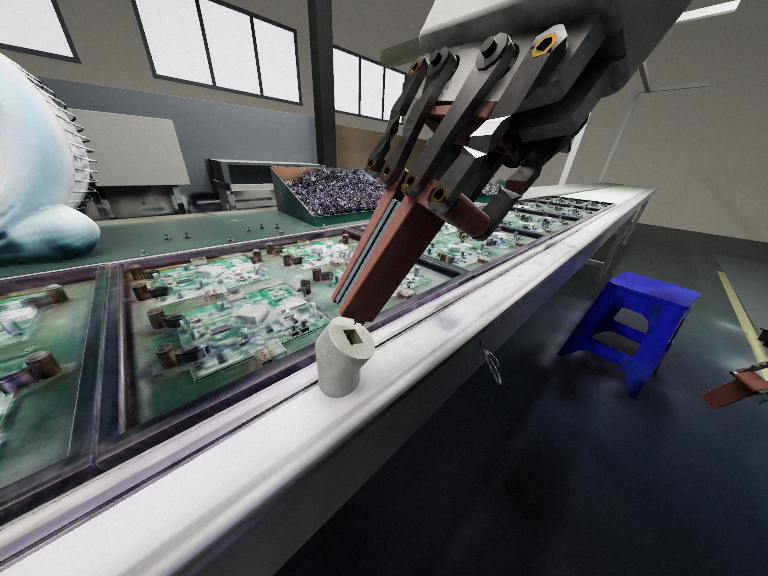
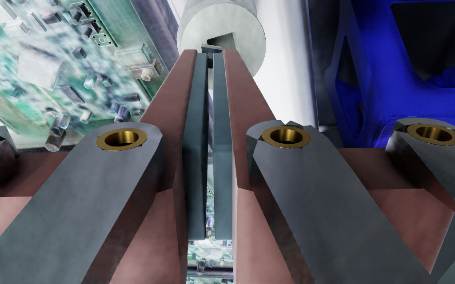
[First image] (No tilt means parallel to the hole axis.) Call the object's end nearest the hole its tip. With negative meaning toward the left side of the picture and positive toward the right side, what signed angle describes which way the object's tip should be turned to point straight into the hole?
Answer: -9°
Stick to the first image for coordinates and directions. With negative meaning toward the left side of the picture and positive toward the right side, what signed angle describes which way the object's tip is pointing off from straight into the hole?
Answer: +9°
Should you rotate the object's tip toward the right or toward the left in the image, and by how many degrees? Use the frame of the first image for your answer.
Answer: Toward the left, 9°
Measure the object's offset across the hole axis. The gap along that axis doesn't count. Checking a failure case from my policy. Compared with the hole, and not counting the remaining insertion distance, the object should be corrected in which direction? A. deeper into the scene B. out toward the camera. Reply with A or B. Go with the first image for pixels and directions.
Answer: B
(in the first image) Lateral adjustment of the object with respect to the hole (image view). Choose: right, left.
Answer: Right
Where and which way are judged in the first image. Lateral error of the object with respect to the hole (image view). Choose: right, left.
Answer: Left
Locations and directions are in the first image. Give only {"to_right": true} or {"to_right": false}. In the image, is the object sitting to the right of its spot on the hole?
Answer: {"to_right": false}
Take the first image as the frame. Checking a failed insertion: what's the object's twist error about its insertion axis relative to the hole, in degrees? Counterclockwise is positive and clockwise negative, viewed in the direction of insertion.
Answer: -23°
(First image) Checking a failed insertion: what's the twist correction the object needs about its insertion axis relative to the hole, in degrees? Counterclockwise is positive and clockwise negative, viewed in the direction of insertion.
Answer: 23°
